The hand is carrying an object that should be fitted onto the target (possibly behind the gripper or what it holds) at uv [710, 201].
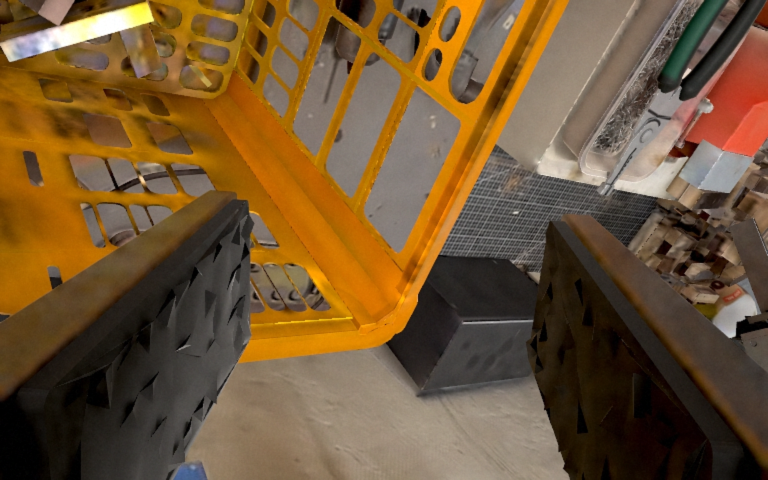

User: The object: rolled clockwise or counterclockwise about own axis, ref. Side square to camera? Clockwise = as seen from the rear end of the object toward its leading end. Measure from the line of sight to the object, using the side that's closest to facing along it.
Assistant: Counterclockwise
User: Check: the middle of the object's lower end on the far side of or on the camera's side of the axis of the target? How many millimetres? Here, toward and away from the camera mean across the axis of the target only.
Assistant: Unclear from this view: probably between 6.0 mm to the camera's side and 6.0 mm to the far side. I'd look again from closer, or from another side.
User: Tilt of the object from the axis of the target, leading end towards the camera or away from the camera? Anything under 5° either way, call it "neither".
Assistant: neither
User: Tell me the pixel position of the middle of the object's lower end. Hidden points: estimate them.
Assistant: [739, 221]
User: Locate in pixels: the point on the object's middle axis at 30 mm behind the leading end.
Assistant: [765, 238]
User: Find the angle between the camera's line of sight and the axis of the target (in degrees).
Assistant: 68°
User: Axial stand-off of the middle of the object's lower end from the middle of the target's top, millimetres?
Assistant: 35.0 mm
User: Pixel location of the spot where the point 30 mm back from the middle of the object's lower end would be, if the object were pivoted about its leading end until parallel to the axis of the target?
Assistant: [764, 238]
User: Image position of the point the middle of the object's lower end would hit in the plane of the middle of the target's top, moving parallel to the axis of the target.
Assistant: [710, 202]
